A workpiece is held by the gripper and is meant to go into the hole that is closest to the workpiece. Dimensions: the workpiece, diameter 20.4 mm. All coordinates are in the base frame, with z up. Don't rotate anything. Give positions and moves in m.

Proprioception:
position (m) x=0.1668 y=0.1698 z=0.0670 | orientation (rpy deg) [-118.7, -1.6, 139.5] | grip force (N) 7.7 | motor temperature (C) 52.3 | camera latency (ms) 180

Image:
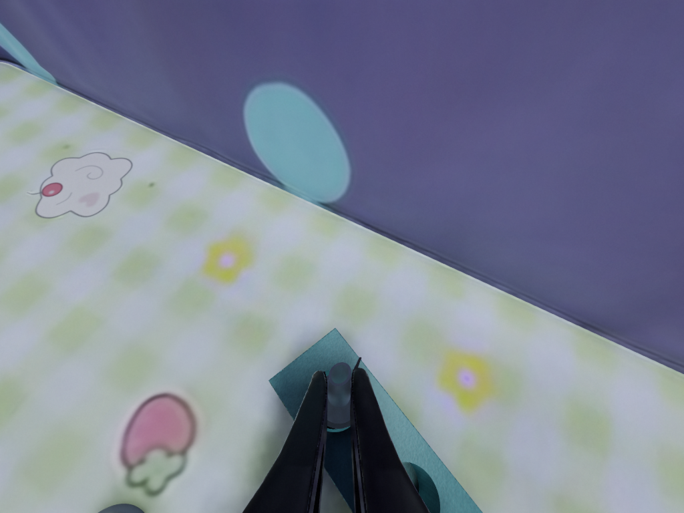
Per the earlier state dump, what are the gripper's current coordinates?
x=0.1668 y=0.1698 z=0.0670
